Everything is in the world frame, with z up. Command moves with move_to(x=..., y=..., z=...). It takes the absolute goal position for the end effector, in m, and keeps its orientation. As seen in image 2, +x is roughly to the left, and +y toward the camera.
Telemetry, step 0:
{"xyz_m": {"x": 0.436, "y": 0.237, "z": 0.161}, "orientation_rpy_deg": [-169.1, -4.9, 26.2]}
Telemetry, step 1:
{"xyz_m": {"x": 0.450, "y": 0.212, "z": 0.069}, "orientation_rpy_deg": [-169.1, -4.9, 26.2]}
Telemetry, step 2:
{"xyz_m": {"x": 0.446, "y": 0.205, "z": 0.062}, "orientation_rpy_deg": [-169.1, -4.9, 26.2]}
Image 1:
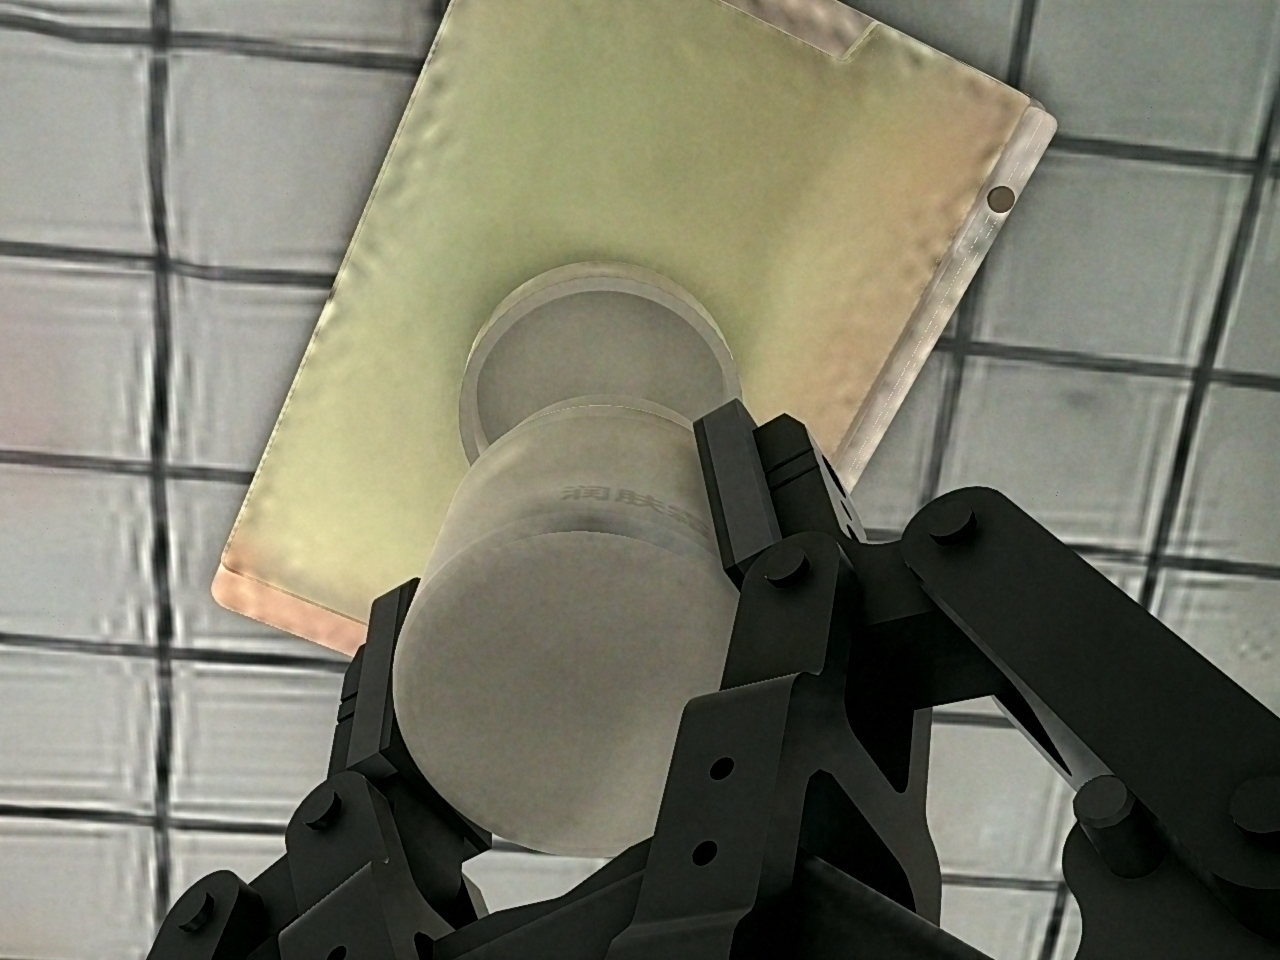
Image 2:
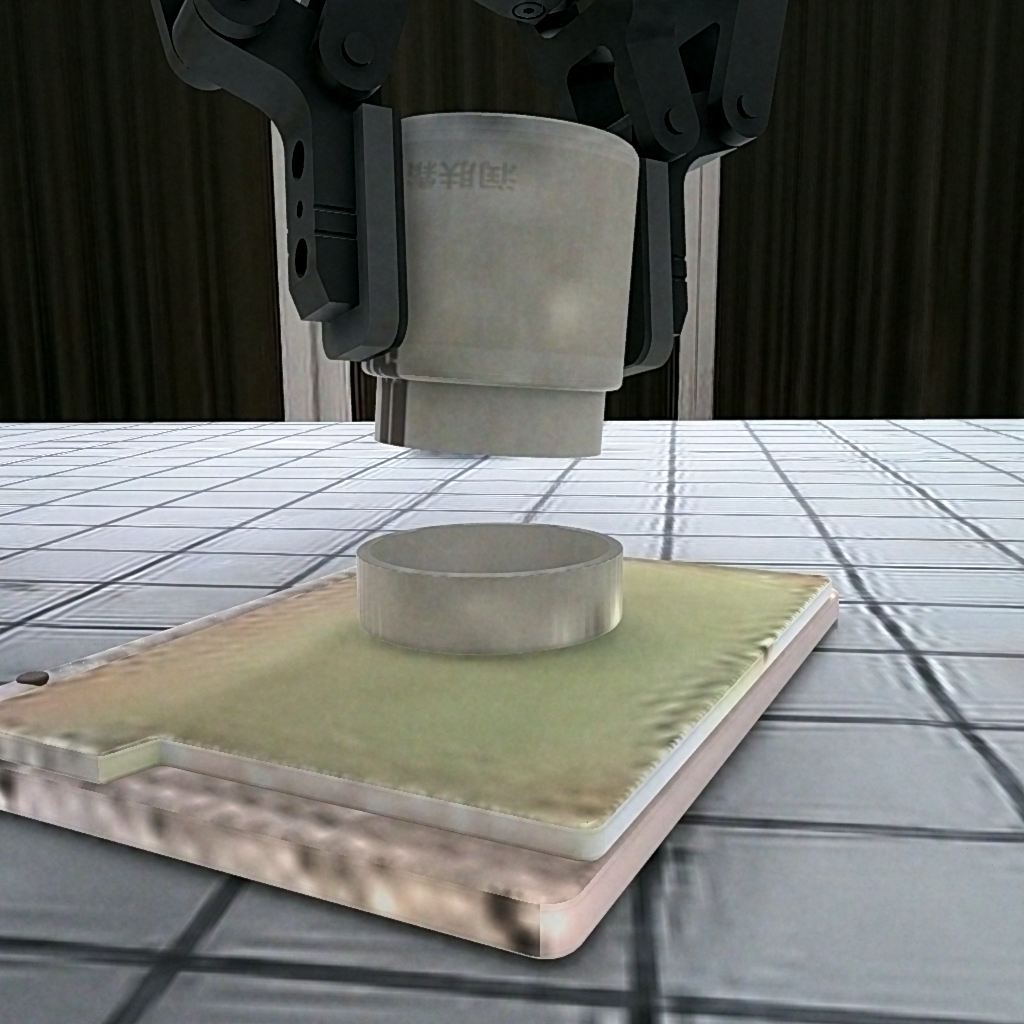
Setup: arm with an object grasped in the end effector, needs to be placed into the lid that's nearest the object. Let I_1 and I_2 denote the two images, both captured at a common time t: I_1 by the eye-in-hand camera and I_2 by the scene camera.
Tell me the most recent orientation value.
[-169.1, -4.9, 26.2]

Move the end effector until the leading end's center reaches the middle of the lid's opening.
move_to(x=0.446, y=0.216, z=0.045)
